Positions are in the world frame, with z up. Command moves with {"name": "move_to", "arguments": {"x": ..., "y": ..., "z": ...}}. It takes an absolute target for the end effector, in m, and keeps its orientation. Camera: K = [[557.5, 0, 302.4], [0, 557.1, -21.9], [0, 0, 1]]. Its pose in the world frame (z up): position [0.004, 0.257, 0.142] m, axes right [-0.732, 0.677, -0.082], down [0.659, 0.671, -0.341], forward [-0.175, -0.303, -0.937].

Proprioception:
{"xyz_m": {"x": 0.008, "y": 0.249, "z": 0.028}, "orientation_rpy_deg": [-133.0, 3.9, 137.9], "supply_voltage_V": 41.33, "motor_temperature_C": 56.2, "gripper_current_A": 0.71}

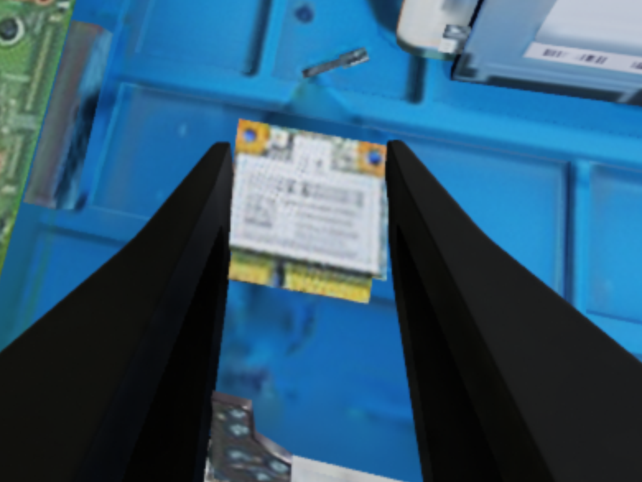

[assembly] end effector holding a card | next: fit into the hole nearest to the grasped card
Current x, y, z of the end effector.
{"x": 0.008, "y": 0.249, "z": 0.028}
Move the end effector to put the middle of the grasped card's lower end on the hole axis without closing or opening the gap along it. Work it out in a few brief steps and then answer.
Now at {"x": 0.008, "y": 0.249, "z": 0.028}
Move by {"x": -0.005, "y": -0.001, "z": 0.000}
x: 0.008 - 0.005 = 0.003
y: 0.249 - 0.001 = 0.248
z: 0.028 + 0.000 = 0.028
=> {"name": "move_to", "arguments": {"x": 0.003, "y": 0.248, "z": 0.028}}
